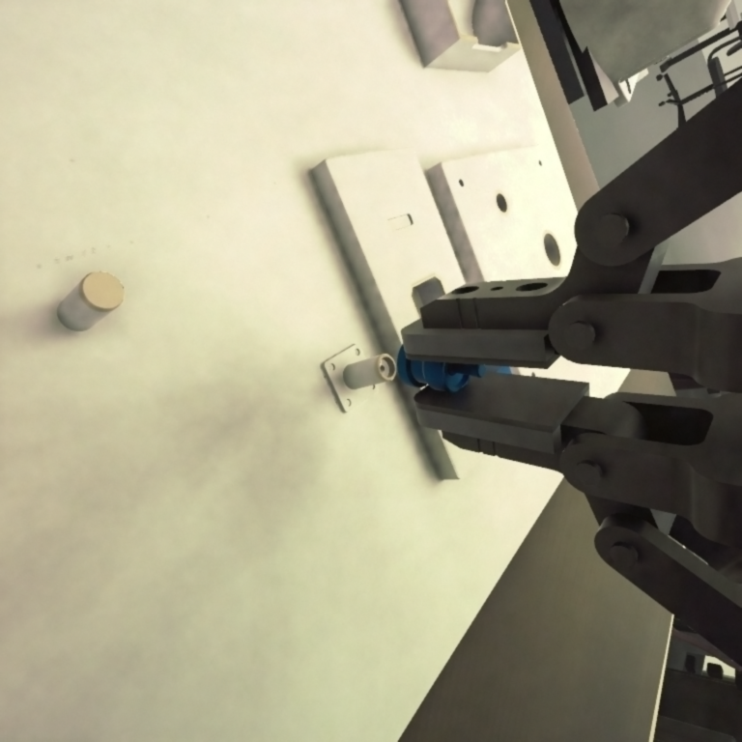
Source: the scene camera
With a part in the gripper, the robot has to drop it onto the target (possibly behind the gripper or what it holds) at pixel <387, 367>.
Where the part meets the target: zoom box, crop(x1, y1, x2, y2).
crop(370, 260, 540, 430)
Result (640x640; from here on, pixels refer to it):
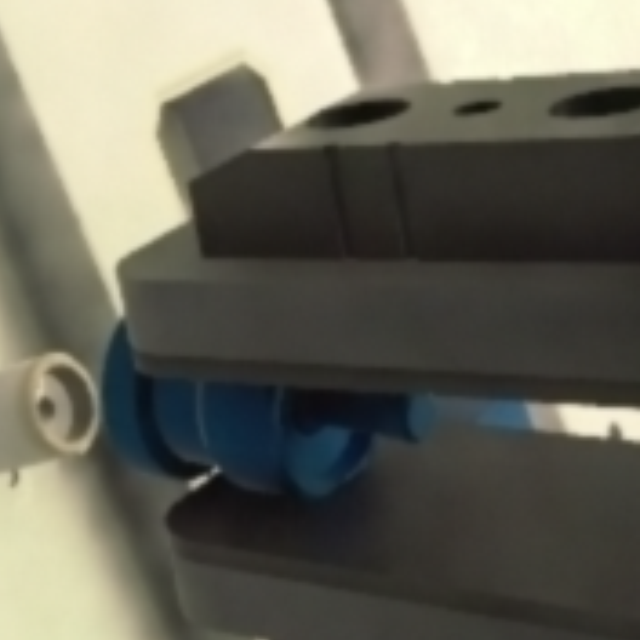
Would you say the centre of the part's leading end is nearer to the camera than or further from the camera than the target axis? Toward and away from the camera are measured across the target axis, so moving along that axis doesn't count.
nearer
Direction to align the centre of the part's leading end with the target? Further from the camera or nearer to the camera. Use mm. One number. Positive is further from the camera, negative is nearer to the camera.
2.5
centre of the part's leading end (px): (160, 379)
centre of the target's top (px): (66, 404)
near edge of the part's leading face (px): (94, 394)
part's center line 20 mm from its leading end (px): (395, 410)
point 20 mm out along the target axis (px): (270, 354)
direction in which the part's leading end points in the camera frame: [-0.71, -0.11, 0.70]
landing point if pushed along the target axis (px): (44, 408)
